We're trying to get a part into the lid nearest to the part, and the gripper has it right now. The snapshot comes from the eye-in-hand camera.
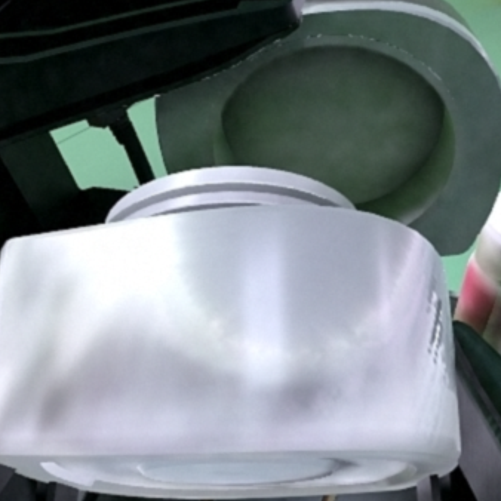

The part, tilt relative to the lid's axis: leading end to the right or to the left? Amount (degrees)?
5° left
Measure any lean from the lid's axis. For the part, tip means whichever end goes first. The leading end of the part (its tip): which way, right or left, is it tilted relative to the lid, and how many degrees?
Left, 5°
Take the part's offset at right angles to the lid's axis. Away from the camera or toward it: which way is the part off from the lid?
away
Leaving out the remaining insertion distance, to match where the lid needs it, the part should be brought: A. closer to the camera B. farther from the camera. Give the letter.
A
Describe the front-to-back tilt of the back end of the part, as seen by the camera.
Leaning away from the camera
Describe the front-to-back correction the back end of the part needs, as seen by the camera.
Leaning toward the camera
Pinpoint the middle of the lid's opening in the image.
[335, 156]
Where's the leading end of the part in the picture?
[233, 239]
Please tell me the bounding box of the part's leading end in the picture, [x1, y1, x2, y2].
[104, 166, 362, 291]
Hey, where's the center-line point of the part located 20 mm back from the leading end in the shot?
[234, 380]
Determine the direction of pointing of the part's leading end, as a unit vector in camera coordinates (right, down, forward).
[0.00, -0.91, 0.41]
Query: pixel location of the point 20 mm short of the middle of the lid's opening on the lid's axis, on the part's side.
[338, 243]
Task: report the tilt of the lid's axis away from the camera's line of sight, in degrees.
35
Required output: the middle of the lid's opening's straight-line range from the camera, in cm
10.0 cm
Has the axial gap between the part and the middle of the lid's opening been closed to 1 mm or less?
No
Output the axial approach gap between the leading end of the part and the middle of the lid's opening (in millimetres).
17
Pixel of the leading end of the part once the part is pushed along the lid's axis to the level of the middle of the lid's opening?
[243, 165]
